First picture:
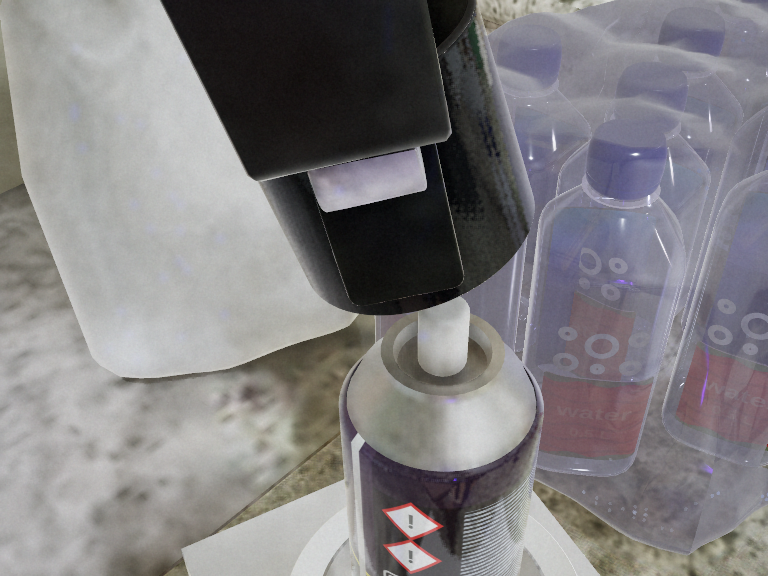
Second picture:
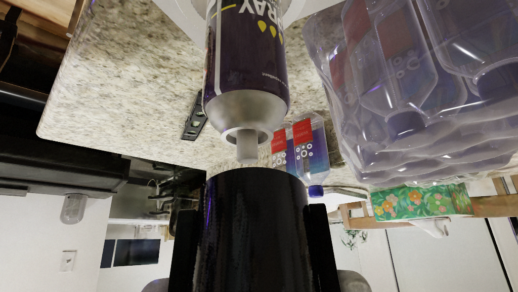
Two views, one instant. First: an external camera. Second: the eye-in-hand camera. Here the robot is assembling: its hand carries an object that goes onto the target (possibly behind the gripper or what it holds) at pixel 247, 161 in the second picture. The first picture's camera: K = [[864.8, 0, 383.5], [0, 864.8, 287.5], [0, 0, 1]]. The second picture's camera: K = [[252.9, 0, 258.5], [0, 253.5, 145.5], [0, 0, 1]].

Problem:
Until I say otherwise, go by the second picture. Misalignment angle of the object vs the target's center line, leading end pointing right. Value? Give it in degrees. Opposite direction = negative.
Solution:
1
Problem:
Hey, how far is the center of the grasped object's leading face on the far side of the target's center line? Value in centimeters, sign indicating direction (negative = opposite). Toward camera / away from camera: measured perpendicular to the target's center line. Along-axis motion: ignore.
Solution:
-0.6
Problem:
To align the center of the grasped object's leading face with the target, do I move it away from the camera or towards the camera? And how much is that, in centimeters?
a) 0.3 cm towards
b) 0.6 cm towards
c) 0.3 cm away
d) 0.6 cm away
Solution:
d
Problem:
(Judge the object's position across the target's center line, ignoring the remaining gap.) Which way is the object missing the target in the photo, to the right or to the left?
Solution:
It's missing it to the right.
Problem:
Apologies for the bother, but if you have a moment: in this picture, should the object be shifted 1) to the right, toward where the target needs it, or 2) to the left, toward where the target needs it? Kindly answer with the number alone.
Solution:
2
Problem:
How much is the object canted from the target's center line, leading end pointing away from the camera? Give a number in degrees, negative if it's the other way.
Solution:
18
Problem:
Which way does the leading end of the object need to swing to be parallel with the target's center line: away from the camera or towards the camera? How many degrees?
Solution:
Towards, 18 degrees
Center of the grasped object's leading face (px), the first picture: (416, 229)
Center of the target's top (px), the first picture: (444, 306)
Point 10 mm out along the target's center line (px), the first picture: (445, 272)
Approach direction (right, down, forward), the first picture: [0.02, 0.76, 0.65]
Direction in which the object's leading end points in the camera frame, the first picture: [0.32, 0.71, 0.63]
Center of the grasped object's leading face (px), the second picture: (253, 196)
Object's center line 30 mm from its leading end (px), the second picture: (254, 261)
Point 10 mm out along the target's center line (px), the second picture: (248, 179)
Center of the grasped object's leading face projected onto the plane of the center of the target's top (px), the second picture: (252, 157)
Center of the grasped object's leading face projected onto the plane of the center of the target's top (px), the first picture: (415, 299)
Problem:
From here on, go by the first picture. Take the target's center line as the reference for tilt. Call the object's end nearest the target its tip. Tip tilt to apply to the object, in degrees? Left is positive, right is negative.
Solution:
+18°
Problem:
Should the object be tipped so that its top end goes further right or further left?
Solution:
right
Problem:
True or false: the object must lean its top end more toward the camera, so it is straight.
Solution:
False
